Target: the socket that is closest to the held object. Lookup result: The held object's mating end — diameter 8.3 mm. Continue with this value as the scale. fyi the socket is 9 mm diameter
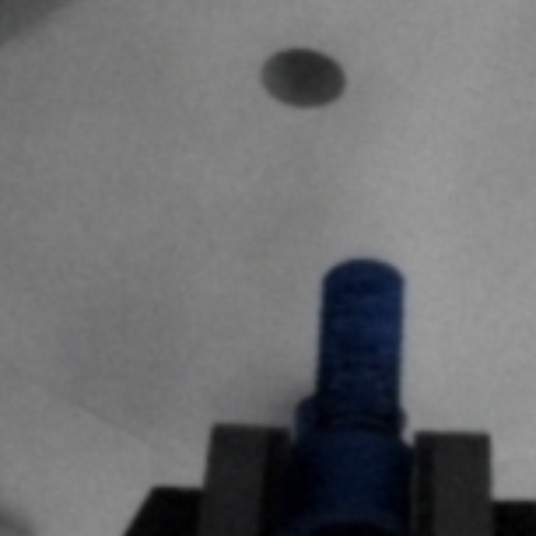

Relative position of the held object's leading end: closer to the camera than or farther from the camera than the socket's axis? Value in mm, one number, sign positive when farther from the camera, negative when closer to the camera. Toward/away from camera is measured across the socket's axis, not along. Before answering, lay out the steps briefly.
Leading end at (363,279), socket at (302,80)
Gap along the axis ≈ 24.0 mm
Pushed straight in, it lands at (375,98)
Its miss has a component of 12.0 px farther from the camera
Scale that way ≈ 6.29 px/mm
Offset = 12.0 / 6.29 = 1.9 mm
Answer: 1.9
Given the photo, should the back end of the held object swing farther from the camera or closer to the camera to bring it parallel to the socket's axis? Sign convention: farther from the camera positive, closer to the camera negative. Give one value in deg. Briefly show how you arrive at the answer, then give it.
If it were straight, the held object would be seen about 55° from end-on
It's seen about 55° from end-on
Its back end leans 55 - 55 = 0°
Answer: 0
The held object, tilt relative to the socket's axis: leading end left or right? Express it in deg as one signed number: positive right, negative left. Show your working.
Leading end at (363,279)
20 mm back along its center line: (351,454)
If it were straight, that would be at (352,454)
The difference has a component of 0.6 px left
At about 10.62 px/mm, that's 0.6 / 10.62 = 0.1 mm
Its back end leans asin(0.1 / 20) = 0° that way
Answer: 0
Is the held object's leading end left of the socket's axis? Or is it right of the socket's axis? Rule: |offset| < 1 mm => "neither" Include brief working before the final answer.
Leading end at (363,279), socket at (302,80)
Gap along the axis ≈ 24.0 mm
Pushed straight in, it lands at (375,98)
Its miss has a component of 73.8 px right
Scale that way ≈ 9.26 px/mm
Offset = 73.8 / 9.26 = 8.0 mm
Answer: right
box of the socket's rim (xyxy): [260, 50, 344, 108]
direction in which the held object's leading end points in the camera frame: [0.05, -0.87, 0.50]
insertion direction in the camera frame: [0.05, -0.86, 0.50]
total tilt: 0°
